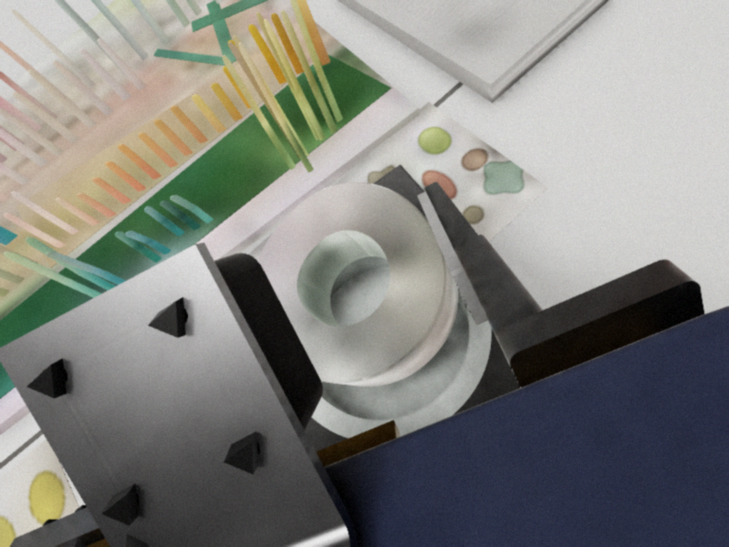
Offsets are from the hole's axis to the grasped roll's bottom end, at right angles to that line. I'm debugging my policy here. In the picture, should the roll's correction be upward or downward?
Downward
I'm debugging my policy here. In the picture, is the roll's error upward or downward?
Upward
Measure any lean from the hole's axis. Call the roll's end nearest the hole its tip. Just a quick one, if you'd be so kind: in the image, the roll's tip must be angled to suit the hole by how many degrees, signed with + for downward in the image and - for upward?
+6°
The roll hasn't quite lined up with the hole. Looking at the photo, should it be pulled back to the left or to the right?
It should be pulled back to the right.
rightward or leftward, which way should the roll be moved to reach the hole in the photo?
rightward
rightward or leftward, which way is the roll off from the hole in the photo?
leftward
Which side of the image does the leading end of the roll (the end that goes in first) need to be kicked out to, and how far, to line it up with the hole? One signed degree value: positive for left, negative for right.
4°
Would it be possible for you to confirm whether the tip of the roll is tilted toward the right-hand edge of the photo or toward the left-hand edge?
It is tilted toward the right-hand edge.
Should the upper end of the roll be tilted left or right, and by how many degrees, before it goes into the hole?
Right, 4 degrees
